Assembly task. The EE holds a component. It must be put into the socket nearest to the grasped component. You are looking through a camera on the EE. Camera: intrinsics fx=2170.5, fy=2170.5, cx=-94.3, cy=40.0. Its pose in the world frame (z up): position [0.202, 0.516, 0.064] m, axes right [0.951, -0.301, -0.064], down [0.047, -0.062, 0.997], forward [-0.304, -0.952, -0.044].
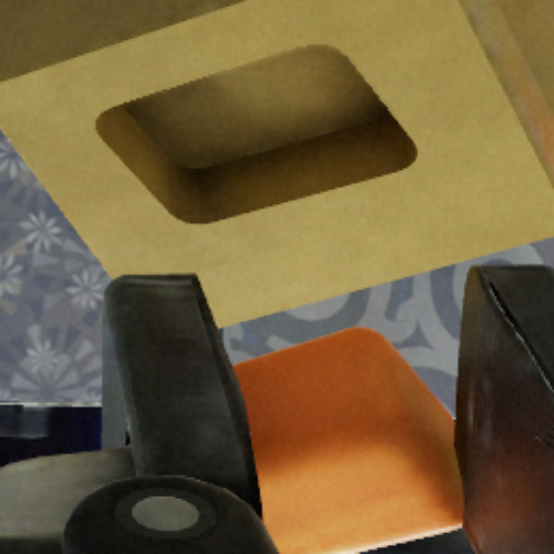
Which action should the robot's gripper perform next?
Swing the component's rear end 3 deg farther from the camera, pivoting on its leading end. Move the component 2.2 mm left. Then slide it straight in.

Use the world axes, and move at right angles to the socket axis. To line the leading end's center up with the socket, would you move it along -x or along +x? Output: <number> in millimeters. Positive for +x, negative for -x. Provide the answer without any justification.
-2.2

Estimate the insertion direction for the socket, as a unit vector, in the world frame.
[-0.19, -0.64, -0.74]

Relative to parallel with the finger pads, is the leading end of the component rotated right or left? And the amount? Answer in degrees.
right, 4 deg
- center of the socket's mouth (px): (256,139)
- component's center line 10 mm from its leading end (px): (311,495)
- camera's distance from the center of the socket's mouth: 20.7 cm
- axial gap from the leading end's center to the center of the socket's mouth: 29.7 mm
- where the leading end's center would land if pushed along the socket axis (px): (279,138)
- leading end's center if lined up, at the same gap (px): (275,399)
